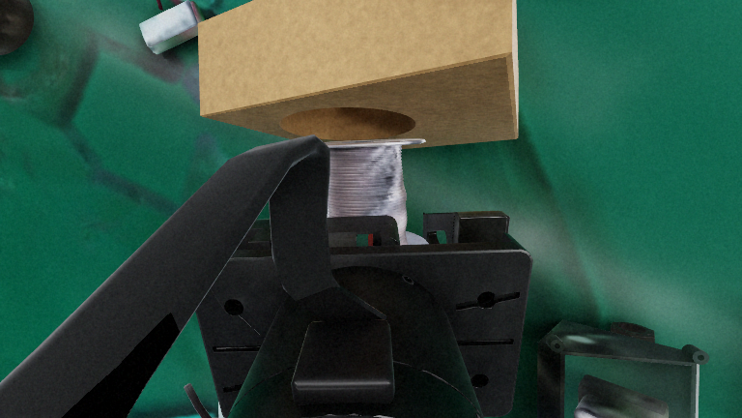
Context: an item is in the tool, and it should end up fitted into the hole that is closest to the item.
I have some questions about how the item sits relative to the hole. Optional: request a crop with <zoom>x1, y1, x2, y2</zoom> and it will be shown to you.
<zoom>190, 40, 490, 340</zoom>
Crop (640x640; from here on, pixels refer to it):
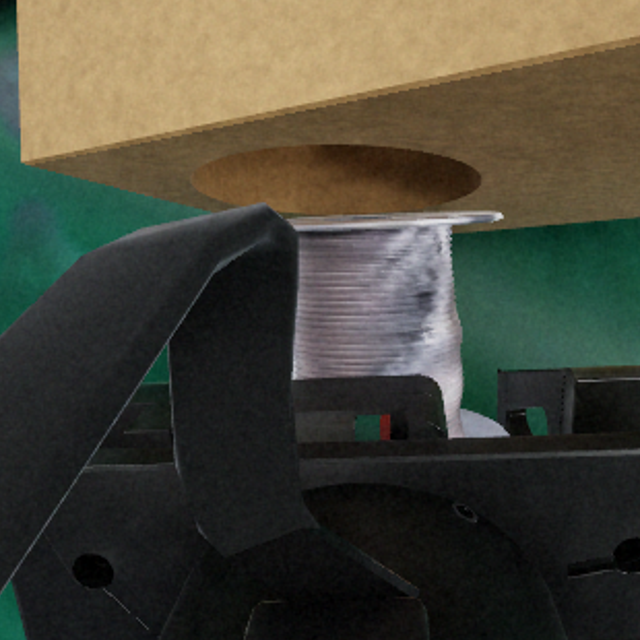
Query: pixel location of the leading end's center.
(360, 216)
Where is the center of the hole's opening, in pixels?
(337, 187)
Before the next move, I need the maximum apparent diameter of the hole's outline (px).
291 px
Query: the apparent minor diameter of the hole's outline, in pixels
70 px
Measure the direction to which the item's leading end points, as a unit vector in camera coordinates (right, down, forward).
[-0.03, -0.97, -0.24]
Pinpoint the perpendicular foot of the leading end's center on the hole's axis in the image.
(338, 215)
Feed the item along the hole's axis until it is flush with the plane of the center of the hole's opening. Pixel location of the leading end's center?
(360, 187)
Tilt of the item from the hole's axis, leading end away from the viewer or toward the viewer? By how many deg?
toward, 12 deg
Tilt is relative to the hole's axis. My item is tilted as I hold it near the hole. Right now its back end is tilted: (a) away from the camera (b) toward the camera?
a
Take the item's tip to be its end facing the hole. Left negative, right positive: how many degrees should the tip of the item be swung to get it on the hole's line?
2°
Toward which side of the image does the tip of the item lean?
Left
